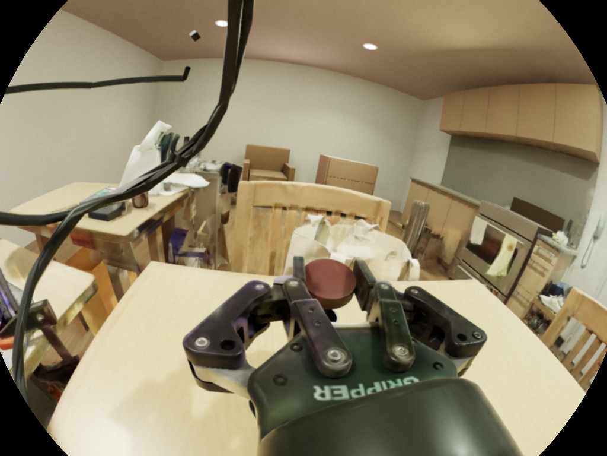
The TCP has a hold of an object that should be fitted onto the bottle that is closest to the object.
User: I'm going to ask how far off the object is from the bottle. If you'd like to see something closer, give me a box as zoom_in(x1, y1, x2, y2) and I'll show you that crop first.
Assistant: zoom_in(260, 260, 400, 400)
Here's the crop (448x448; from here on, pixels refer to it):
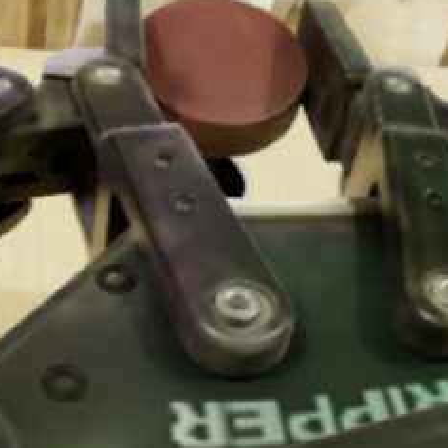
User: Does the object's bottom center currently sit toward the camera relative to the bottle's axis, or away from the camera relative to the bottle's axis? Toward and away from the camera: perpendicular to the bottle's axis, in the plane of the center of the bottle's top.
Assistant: toward
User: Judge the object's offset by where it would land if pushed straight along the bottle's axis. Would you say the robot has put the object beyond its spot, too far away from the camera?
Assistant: No
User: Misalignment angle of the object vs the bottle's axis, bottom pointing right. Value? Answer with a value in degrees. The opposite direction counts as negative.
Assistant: +0.2
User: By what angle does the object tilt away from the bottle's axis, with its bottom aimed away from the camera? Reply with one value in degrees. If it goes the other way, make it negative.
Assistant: +13.7
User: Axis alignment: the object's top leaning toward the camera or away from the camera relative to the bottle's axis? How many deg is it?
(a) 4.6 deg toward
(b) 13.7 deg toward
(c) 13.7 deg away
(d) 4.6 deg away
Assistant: b
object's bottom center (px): (213, 85)
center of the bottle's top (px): (189, 176)
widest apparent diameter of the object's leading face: 177 px
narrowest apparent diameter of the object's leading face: 131 px
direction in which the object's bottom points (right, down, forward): [-0.10, 0.82, 0.56]
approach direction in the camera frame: [-0.16, 0.92, 0.36]
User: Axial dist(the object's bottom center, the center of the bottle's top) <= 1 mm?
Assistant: no
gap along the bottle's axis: 36.2 mm
